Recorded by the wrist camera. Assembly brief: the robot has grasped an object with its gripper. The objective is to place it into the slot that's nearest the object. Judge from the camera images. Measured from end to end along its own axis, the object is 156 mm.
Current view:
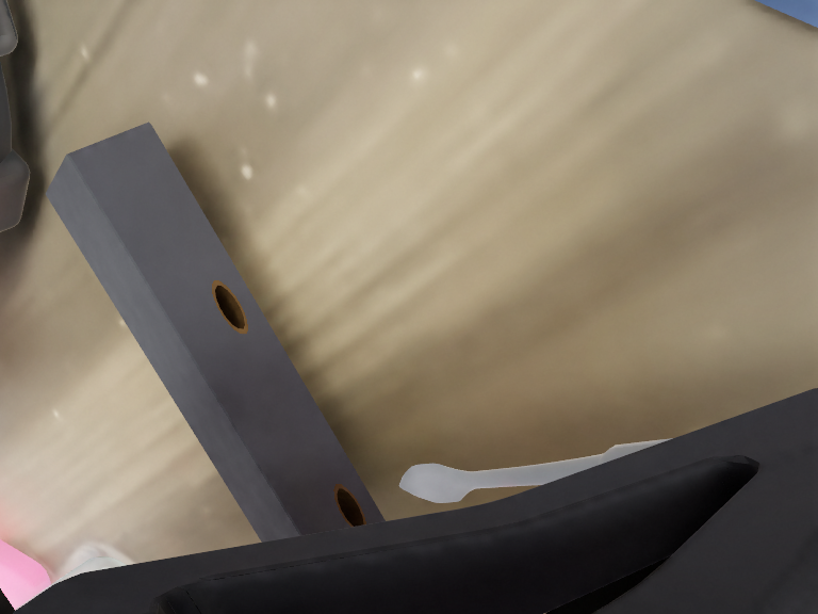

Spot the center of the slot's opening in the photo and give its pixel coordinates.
(350, 509)

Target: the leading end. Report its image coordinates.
(399, 486)

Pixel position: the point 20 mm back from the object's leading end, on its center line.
(469, 480)

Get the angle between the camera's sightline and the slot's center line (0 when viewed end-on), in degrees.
29

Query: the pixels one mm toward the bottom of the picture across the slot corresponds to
5.3

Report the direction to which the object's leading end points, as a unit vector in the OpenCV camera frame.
[-0.53, 0.24, 0.81]

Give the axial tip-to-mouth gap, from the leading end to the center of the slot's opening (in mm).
22.9

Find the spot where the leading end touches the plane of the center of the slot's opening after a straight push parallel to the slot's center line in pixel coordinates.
(337, 483)

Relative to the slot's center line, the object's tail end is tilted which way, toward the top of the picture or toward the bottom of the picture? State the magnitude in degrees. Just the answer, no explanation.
4° up

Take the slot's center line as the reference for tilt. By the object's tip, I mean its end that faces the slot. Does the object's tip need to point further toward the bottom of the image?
No

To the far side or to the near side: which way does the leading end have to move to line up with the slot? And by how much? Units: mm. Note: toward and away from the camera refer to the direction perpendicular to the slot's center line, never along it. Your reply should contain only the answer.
3.4 mm to the far side

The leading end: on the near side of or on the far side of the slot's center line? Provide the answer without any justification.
near side

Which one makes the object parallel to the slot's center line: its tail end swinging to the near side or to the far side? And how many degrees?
1° to the far side
